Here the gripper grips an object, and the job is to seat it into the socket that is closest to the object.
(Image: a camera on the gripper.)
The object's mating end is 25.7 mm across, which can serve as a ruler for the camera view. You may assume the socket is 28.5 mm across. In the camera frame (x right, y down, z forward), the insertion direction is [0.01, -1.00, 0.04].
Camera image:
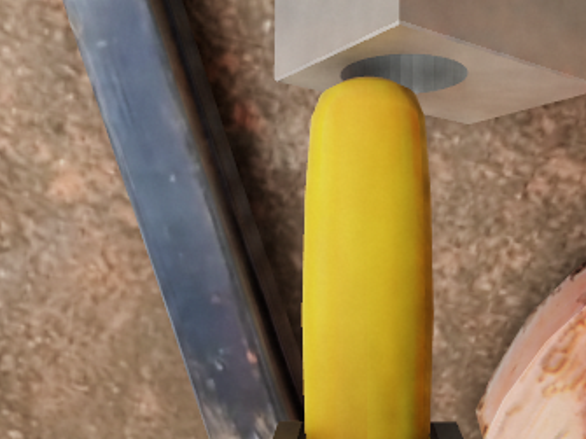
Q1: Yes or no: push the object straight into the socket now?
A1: No. Tilt the object's rear end 4° farther from the camera, pivoting on its leading end. Move the object 8 mm right and 3 mm farther from the camera. Then guide it straight in.
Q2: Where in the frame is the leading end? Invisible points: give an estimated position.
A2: (368, 87)
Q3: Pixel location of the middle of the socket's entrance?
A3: (403, 75)
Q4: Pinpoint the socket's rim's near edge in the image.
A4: (405, 53)
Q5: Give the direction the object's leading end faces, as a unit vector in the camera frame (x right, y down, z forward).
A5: [0.01, -0.99, 0.11]
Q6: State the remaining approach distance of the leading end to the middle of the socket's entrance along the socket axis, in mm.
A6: 4 mm
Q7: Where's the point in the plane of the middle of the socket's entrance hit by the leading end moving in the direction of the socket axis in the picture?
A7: (368, 71)
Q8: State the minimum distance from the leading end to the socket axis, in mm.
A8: 9 mm
